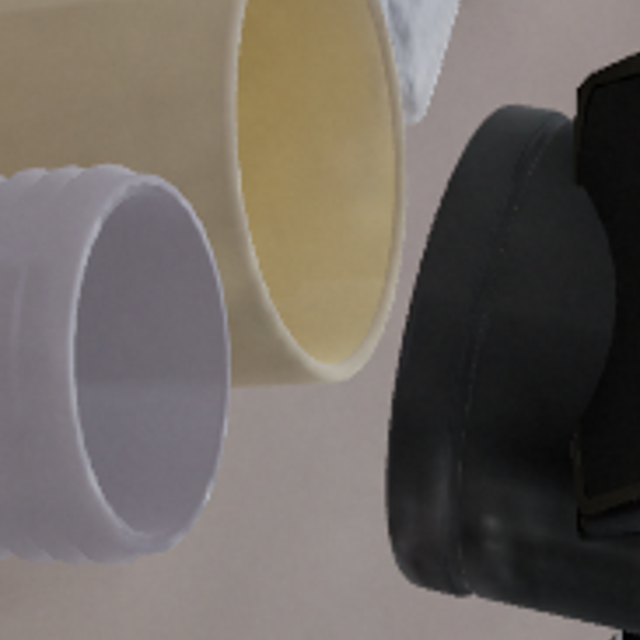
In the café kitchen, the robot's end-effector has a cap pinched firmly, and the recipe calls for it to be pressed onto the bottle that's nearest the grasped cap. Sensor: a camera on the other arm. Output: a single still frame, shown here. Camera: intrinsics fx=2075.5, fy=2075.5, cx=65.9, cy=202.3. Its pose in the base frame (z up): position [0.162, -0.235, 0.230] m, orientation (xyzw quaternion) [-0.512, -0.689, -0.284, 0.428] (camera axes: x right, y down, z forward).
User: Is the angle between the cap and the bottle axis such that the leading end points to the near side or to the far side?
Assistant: Near side

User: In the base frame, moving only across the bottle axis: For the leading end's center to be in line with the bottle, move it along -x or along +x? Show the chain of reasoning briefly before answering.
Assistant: Move toward the bottom of the picture ≈ 0.9 mm, along [0.97, 0.26, 0.00]
Move to the far side ≈ -8.3 mm, along [-0.26, 0.97, 0.00]
x: 0.9 × 0.97 + -8.3 × -0.26 = 3.0 mm
Answer: +x

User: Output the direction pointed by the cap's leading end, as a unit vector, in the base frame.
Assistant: [-0.19, -0.12, -0.97]

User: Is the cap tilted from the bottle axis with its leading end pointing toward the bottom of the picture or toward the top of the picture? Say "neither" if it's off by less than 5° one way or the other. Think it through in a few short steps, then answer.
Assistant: Leading end at (462, 343)
10 mm back along its center line: (622, 377)
If it were straight, that would be at (622, 341)
The difference has a component of 36.0 px toward the bottom of the picture
At about 16.52 px/mm, that's 36.0 / 16.52 = 2.2 mm
Its back end leans asin(2.2 / 10) = 13° that way, so its leading end points toward the top of the picture
Answer: Up

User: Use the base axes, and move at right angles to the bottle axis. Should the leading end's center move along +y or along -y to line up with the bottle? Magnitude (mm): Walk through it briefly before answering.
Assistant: Move toward the bottom of the picture ≈ 0.9 mm, along [0.97, 0.26, 0.00]
Move to the far side ≈ -8.3 mm, along [-0.26, 0.97, 0.00]
y: 0.9 × 0.26 + -8.3 × 0.97 = -7.8 mm
Answer: -y, 7.8 mm

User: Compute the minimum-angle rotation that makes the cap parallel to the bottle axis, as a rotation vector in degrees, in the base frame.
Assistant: [7, -11, 0]

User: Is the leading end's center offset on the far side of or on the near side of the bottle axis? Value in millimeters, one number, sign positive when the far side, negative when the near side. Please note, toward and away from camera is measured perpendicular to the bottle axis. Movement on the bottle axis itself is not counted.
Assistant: 8.3
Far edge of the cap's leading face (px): (515, 340)
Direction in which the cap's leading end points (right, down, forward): [-0.89, -0.18, 0.42]
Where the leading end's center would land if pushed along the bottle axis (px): (209, 347)
